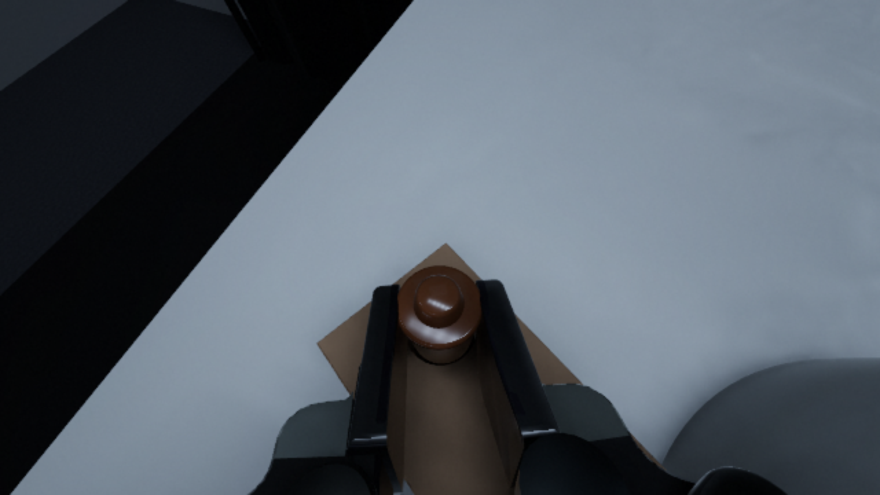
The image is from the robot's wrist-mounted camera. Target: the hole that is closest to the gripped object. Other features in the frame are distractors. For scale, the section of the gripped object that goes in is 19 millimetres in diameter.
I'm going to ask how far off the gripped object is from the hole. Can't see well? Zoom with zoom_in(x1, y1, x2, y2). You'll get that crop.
zoom_in(360, 260, 500, 400)
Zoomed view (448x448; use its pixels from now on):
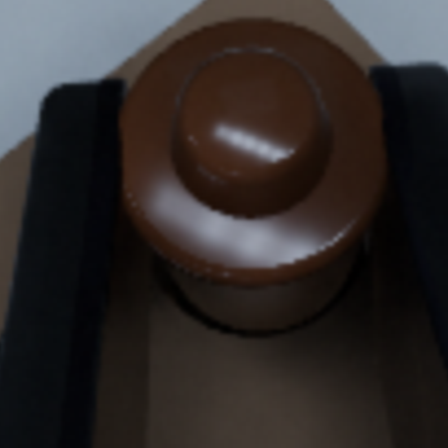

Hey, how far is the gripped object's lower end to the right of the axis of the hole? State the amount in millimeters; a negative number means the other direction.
0.5

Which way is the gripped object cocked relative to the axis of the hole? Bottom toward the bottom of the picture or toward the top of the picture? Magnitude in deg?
3.0° down

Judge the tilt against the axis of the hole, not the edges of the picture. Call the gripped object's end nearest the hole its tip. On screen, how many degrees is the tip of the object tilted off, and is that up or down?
3.0°, down

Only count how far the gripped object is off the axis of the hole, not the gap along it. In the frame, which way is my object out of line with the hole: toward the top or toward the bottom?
bottom

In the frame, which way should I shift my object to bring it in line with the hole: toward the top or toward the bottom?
top

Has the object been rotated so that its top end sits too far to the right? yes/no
yes

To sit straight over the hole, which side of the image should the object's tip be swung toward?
Right

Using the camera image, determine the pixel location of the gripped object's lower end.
[260, 232]

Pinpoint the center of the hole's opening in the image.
[256, 215]

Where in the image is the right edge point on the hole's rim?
[372, 214]

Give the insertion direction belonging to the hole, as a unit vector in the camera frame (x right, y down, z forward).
[0.06, 0.44, 0.90]

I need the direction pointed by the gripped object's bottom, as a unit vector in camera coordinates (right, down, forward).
[0.03, 0.49, 0.87]

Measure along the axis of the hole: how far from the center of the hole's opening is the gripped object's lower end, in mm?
Can't tell exactly when looking along the axis: roughly 0 to 6 mm. A look from the side would settle it.

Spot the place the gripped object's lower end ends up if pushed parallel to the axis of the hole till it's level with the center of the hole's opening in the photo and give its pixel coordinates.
[262, 236]
